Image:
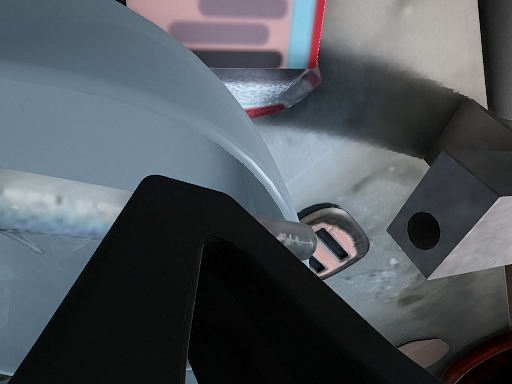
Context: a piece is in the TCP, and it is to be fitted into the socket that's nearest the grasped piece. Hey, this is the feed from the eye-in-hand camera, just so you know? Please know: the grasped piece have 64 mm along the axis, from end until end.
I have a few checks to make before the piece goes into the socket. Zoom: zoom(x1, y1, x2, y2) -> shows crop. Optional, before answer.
zoom(190, 114, 460, 384)
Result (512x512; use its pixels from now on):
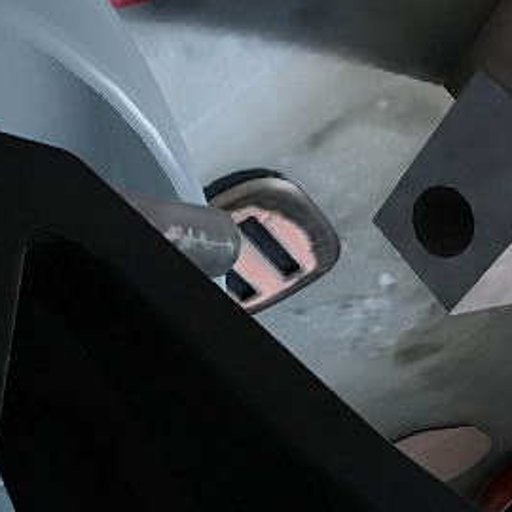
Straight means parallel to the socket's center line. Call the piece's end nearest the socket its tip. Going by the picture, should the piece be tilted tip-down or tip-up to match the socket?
tip-up
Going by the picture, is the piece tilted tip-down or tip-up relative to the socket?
tip-down
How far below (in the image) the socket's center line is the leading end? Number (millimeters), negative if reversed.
0
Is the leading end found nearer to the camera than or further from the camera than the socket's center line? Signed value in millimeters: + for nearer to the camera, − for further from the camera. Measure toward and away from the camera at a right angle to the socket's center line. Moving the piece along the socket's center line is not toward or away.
0
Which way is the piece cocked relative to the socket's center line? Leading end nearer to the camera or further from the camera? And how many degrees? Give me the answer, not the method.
11 degrees further
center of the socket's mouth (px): (442, 221)
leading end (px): (222, 244)
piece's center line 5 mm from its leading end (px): (188, 239)
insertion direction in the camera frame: [0.88, -0.02, 0.47]
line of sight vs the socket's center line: 39 degrees
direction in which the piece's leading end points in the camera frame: [0.78, 0.18, 0.59]
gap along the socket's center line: 34 mm
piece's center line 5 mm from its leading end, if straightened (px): (183, 248)
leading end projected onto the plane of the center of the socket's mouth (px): (441, 221)
